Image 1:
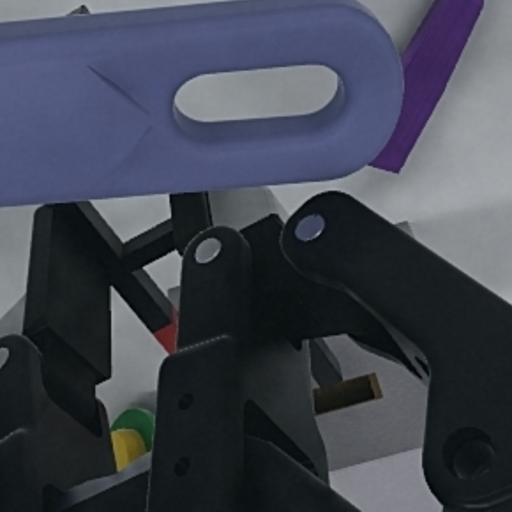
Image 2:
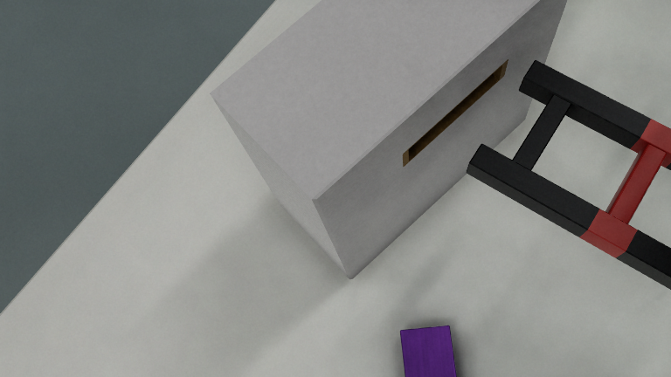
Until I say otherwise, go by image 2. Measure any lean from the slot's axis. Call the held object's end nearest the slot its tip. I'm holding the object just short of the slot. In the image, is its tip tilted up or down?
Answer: Down
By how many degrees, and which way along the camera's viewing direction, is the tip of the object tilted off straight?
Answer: 8° toward the camera
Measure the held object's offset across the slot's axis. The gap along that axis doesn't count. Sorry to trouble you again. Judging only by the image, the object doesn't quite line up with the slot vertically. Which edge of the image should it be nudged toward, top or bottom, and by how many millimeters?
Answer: Bottom, 6.7 mm
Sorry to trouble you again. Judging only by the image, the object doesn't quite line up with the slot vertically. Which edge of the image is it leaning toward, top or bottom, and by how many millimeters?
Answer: Top, 6.7 mm
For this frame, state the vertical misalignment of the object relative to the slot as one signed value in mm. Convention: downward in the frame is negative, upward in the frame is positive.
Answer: +6.7 mm
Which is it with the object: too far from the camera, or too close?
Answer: Too close to the camera, 1.7 mm.
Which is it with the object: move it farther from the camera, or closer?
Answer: Move it farther from the camera, 1.7 mm.
